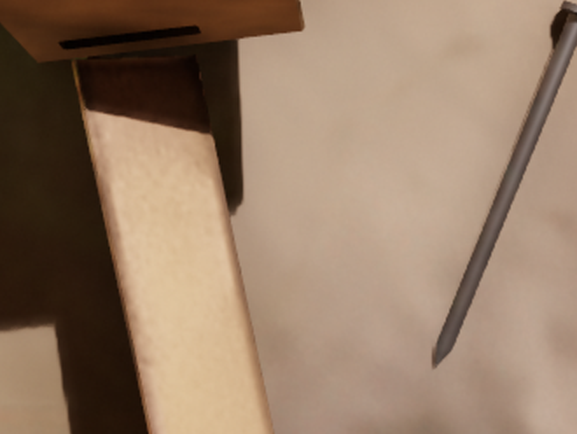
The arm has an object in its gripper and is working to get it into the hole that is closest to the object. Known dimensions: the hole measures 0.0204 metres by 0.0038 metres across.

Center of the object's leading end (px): [135, 58]
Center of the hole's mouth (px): [130, 37]
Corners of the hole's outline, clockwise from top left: [56, 41], [197, 24], [201, 33], [64, 50]
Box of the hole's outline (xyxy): [56, 24, 201, 50]
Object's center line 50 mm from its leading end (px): [205, 397]
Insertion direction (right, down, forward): [-0.11, -0.99, -0.03]
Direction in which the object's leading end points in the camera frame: [-0.20, -0.98, -0.02]
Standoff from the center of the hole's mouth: 3.1 mm
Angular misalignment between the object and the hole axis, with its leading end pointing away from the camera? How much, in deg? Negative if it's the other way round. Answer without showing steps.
1
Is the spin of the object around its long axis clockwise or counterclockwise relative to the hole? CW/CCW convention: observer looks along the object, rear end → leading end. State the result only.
Clockwise
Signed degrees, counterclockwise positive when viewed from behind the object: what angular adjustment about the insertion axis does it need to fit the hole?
+29
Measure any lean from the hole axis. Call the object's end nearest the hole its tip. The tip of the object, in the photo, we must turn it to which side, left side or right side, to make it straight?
right
